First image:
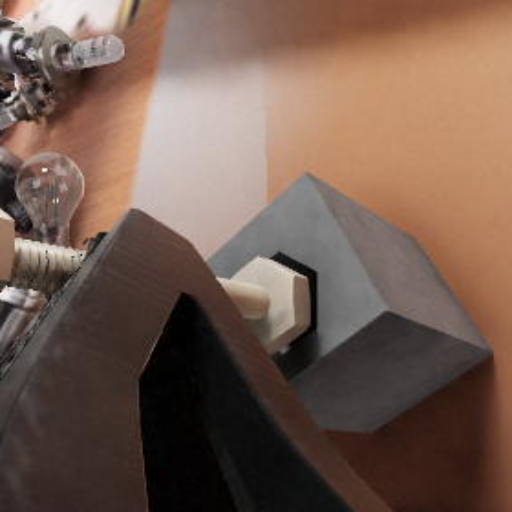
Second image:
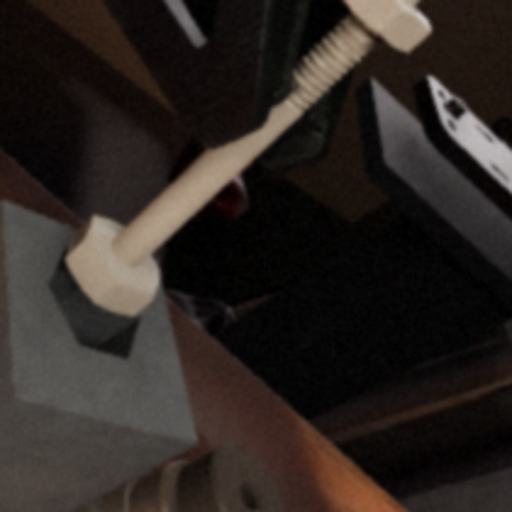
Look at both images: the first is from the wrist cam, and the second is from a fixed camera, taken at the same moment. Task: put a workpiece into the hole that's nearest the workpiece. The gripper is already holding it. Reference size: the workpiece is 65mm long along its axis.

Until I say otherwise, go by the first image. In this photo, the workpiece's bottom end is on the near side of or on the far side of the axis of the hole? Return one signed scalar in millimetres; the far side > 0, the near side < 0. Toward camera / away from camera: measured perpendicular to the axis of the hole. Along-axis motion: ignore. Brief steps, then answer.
The first image: leading end at (276, 305), hole at (277, 303)
The second image: leading end at (101, 276), hole at (95, 301)
Let g be the gap along the axis, d the offset away from the first image's camera, and s the offset downward in the first image
s ≈ 0.5 mm
In the first image it looks 0.1 mm out along the axis: 0.62 g + 0.78 d = 0.1
In the second image it looks -2.8 mm across the axis (down is positive): 1.0 d - 0.02 s = -2.8
Solving: g = 3.7 mm, d = -2.8 mm
=> -2.8
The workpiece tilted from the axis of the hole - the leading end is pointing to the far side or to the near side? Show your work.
Leading end at (276, 305)
50 mm back along its center line: (53, 269)
If it were straight, that would be at (43, 231)
The difference has a component of 19.2 px to the near side
At about 4.1 px/mm, that's 19.2 / 4.1 = 4.7 mm
Its rear end leans asin(4.7 / 50) = 5° that way, so its leading end points to the far side
=> Far side
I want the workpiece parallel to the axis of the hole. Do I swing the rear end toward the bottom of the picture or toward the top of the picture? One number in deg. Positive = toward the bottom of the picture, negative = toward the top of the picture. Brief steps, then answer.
Leading end at (276, 305)
50 mm back along its center line: (53, 269)
If it were straight, that would be at (43, 231)
The difference has a component of 32.1 px toward the bottom of the picture
At about 8.03 px/mm, that's 32.1 / 8.03 = 4.0 mm
Its rear end leans asin(4.0 / 50) = 5° that way, so its leading end points toward the top of the picture
=> -5
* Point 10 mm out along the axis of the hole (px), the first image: (244, 292)
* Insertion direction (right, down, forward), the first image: [0.65, 0.29, 0.70]
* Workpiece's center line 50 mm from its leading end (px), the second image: (321, 68)
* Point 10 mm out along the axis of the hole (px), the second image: (135, 272)
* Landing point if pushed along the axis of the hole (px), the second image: (87, 286)
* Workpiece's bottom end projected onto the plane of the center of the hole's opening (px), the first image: (288, 309)
